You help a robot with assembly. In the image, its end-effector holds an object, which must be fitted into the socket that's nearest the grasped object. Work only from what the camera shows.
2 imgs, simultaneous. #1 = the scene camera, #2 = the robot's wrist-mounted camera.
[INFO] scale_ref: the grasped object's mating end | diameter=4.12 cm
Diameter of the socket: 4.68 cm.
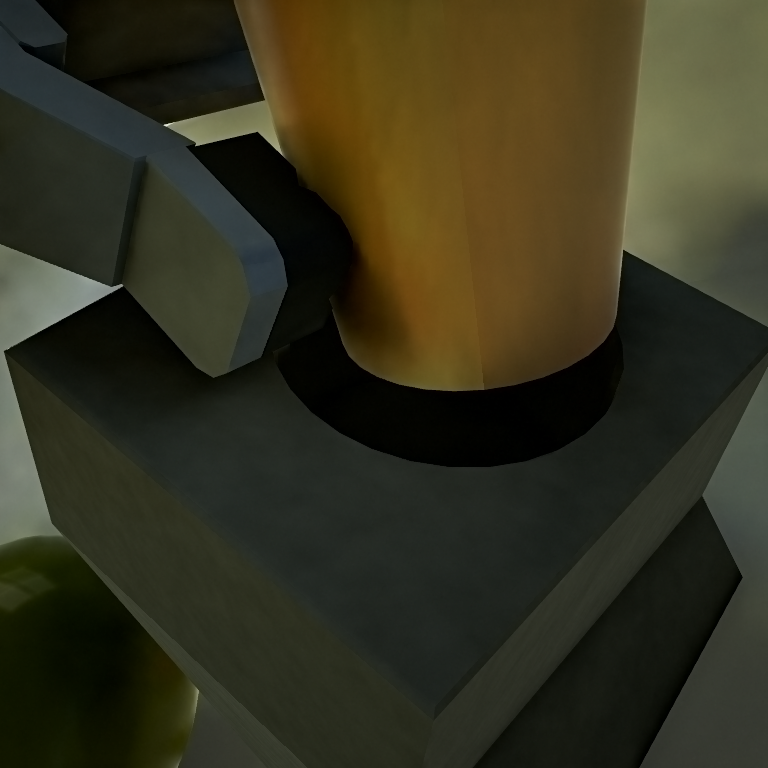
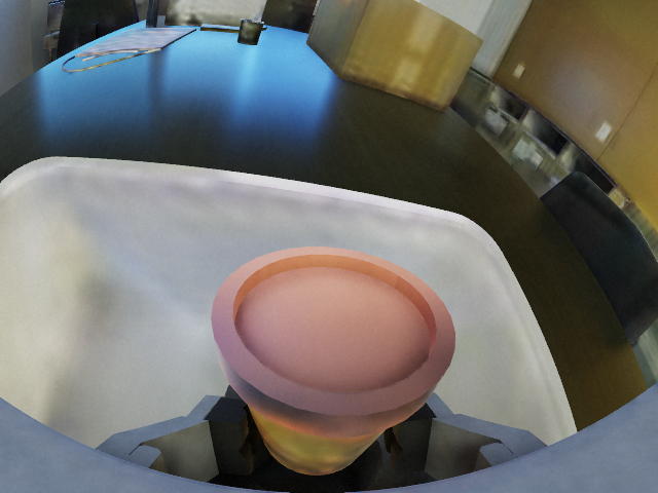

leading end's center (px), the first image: (476, 316)
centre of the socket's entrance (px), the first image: (447, 330)
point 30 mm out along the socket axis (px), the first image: (481, 130)
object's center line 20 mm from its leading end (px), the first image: (461, 164)
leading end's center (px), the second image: (314, 427)
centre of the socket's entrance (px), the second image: (311, 447)
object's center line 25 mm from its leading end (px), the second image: (322, 388)
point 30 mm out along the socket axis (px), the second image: (323, 378)
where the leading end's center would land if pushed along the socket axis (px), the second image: (312, 438)
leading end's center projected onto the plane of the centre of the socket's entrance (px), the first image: (470, 347)

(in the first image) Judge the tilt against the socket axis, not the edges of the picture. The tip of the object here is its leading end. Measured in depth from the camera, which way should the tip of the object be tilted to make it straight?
Away from the camera

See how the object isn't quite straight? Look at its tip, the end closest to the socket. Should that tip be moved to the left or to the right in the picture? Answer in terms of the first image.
Left

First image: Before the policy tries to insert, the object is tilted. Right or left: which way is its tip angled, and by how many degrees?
Right, 14.5 degrees

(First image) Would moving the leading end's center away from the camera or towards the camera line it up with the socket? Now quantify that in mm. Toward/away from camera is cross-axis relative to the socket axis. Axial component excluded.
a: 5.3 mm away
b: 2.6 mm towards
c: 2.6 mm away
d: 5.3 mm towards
c

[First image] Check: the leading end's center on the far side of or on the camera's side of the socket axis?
camera's side
